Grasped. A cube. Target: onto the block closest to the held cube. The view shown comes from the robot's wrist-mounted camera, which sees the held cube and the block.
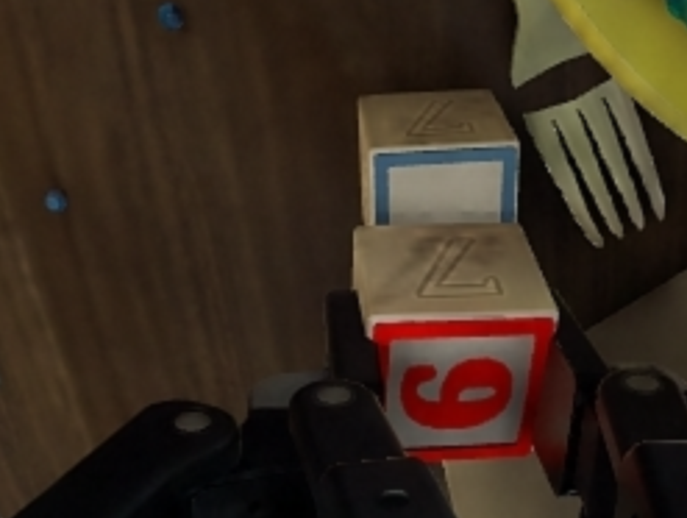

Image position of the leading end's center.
(432, 293)
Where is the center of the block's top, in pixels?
(446, 216)
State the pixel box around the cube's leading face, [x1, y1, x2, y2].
[348, 220, 520, 360]
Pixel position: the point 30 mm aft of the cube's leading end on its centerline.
(458, 395)
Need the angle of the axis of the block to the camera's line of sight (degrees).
30°
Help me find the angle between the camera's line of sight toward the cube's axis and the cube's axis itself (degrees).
34°
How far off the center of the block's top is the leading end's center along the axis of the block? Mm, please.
18.0 mm
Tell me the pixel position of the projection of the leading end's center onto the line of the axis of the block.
(462, 262)
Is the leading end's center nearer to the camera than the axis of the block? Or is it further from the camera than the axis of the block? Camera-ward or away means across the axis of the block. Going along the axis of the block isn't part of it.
Further
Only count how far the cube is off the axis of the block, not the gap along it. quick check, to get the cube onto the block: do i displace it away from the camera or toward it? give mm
toward the camera, 4.5 mm
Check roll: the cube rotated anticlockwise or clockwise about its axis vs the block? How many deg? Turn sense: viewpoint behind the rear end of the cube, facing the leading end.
Clockwise, 3°
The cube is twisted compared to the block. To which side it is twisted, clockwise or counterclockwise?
Clockwise
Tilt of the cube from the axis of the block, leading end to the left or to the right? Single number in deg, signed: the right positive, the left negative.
0
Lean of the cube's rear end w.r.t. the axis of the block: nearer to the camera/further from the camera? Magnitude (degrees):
0°
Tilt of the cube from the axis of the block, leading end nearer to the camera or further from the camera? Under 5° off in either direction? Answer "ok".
ok
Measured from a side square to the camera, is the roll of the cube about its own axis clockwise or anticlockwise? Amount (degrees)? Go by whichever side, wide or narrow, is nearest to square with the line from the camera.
Clockwise, 16°
